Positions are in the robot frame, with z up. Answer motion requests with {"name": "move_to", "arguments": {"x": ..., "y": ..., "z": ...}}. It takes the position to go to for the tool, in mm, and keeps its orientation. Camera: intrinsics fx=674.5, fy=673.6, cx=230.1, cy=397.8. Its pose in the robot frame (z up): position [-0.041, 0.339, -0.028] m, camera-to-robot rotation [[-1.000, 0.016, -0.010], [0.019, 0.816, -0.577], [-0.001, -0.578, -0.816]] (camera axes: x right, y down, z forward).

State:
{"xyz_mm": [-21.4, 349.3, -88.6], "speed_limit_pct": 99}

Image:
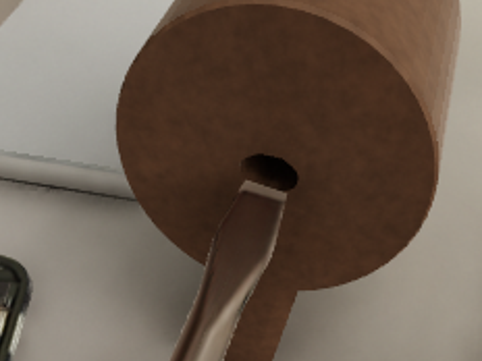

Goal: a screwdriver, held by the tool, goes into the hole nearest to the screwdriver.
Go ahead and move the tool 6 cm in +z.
{"name": "move_to", "arguments": {"x": -21.4, "y": 349.3, "z": -28.6}}

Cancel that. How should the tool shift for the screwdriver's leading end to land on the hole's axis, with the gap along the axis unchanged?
{"name": "move_to", "arguments": {"x": -20.9, "y": 349.2, "z": -89.0}}

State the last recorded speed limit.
99%
